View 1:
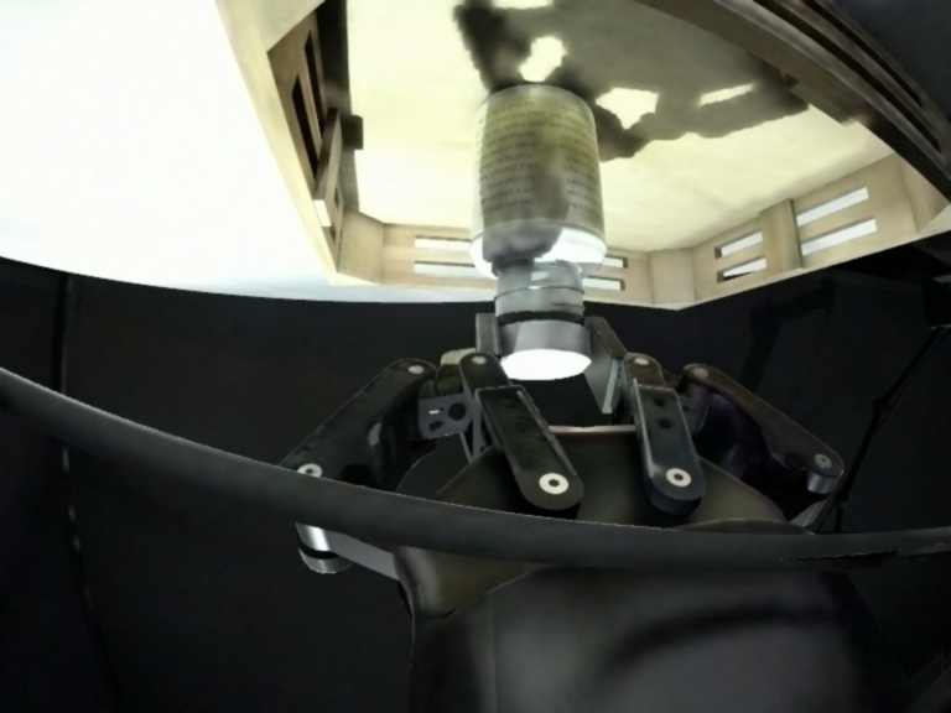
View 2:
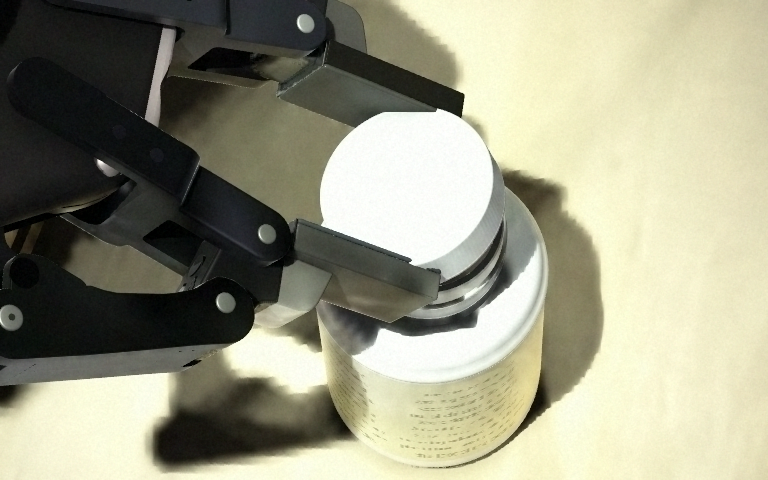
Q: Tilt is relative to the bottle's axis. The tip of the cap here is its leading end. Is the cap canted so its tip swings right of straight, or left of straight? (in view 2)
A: Right

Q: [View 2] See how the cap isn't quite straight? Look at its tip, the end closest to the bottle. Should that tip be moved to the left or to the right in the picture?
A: Left

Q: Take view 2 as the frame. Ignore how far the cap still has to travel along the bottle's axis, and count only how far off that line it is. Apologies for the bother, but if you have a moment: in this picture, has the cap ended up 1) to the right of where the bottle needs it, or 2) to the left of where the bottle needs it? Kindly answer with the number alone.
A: 2

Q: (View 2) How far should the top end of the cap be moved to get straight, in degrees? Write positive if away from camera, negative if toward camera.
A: -2°

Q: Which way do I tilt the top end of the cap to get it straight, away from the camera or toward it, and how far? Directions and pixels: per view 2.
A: Toward the camera, 2 degrees

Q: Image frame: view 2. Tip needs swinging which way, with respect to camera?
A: Away from the camera.
